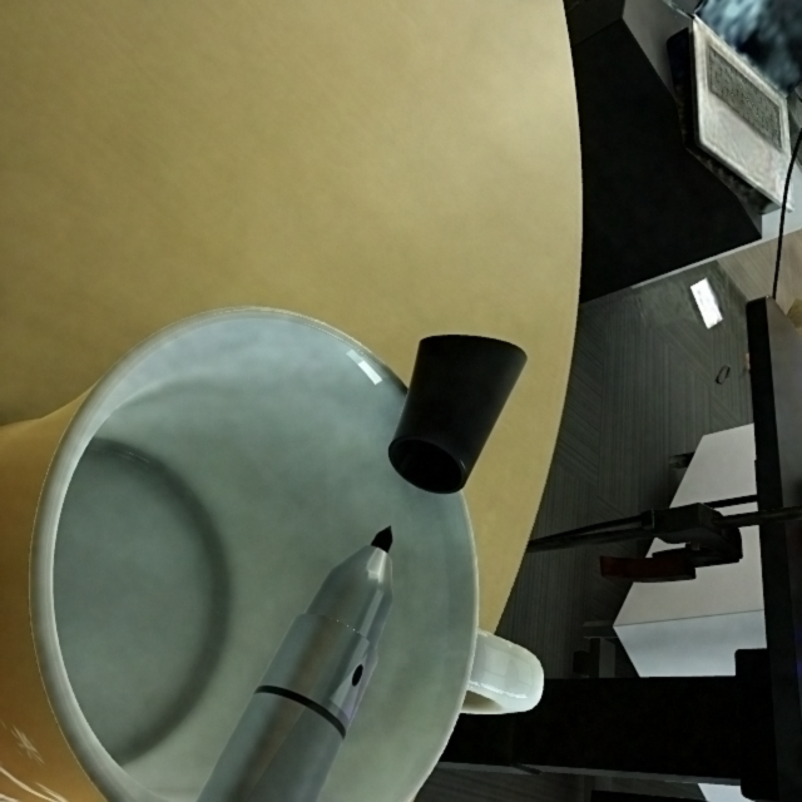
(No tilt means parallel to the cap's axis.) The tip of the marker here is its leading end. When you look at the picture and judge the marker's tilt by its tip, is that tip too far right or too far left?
The tip is too far left.
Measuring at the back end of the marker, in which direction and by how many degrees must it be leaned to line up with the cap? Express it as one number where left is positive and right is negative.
+2°
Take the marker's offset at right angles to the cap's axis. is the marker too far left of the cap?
yes
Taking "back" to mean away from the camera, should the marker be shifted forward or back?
forward
